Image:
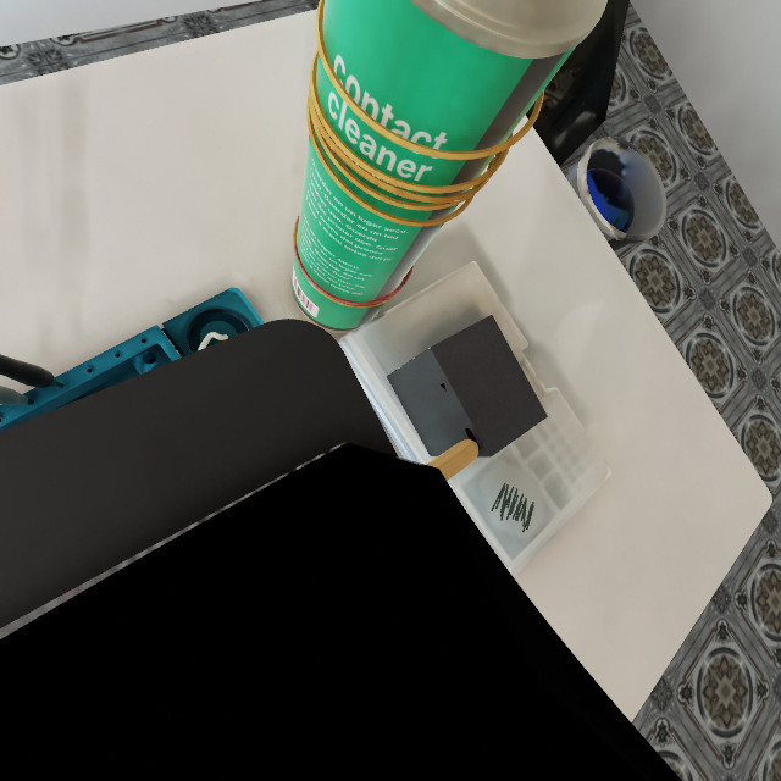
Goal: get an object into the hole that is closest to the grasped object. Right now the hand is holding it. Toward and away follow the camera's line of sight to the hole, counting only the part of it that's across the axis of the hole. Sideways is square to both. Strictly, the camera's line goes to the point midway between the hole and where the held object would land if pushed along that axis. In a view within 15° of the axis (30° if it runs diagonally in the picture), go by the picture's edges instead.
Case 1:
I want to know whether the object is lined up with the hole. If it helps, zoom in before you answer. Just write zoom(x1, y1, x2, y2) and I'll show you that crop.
zoom(400, 400, 530, 530)
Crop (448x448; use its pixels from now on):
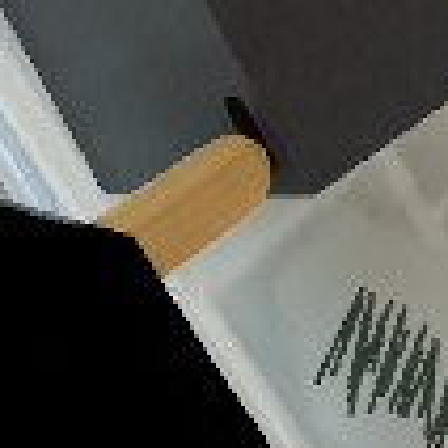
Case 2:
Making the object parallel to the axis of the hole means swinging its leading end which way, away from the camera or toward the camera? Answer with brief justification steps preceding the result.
If it were straight, the object would be seen about 63° from end-on
It's seen about 55° from end-on
Its tail end leans 63 - 55 = 8° toward the camera, so its leading end points away from the camera
Final answer: Toward
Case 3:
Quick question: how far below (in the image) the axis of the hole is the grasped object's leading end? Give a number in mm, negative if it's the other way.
3.0
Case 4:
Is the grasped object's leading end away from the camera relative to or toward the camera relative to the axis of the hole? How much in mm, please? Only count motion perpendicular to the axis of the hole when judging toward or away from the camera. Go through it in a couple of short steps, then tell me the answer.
Leading end at (261, 155), hole at (250, 134)
Gap along the axis ≈ 3.1 mm
Pushed straight in, it lands at (279, 142)
Its miss has a component of 18.6 px toward the camera
Scale that way ≈ 3.52 px/mm
Offset = 18.6 / 3.52 = 5.3 mm
Final answer: Toward, 5.3 mm
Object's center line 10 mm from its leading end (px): (207, 193)
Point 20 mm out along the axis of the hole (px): (133, 213)
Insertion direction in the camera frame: [0.82, -0.46, 0.34]
